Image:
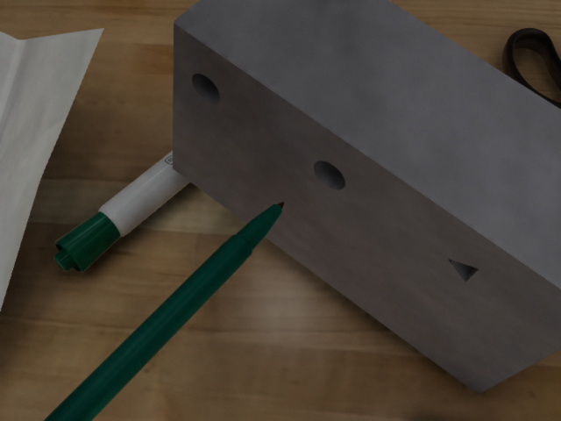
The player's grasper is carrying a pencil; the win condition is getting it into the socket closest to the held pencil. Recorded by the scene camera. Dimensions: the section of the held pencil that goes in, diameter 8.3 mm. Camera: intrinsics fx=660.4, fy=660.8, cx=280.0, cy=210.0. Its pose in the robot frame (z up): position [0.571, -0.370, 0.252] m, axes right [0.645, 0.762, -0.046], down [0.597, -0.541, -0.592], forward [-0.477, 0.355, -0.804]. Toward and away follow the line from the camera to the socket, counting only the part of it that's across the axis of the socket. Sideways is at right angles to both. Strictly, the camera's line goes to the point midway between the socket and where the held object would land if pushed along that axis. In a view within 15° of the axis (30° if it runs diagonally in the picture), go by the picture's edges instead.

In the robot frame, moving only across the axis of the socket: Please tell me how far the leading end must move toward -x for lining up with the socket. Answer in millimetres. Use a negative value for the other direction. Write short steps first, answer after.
Move to the right ≈ 5.4 mm, along [0.88, 0.22, -0.42]
Move further from the camera ≈ -1.7 mm, along [-0.40, -0.10, -0.91]
x: 5.4 × 0.88 + -1.7 × -0.4 = 5.4 mm
Answer: -5.4

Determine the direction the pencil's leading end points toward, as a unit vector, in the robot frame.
[-0.24, 0.96, -0.12]

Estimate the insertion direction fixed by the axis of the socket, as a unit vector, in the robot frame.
[-0.24, 0.97, 0.00]

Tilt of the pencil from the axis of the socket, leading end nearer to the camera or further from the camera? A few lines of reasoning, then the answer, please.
Leading end at [283, 202]
50 mm back along its center line: [176, 310]
If it were straight, that would be at [179, 321]
The difference has a component of 5.2 px nearer to the camera
At about 0.95 px/mm, that's 5.2 / 0.95 = 5.5 mm
Its tail end leans asin(5.5 / 50) = 6° that way, so its leading end points further from the camera
Answer: Further

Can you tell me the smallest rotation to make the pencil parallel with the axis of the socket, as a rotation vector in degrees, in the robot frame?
[7, 2, 0]

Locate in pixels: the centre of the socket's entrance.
[329, 175]

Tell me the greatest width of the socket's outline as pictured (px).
38 px

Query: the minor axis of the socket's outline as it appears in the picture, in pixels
20 px

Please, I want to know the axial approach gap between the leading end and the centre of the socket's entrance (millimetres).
17.4 mm

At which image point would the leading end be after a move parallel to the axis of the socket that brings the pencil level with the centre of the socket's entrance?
[314, 166]

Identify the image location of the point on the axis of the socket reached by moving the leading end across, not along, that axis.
[298, 211]
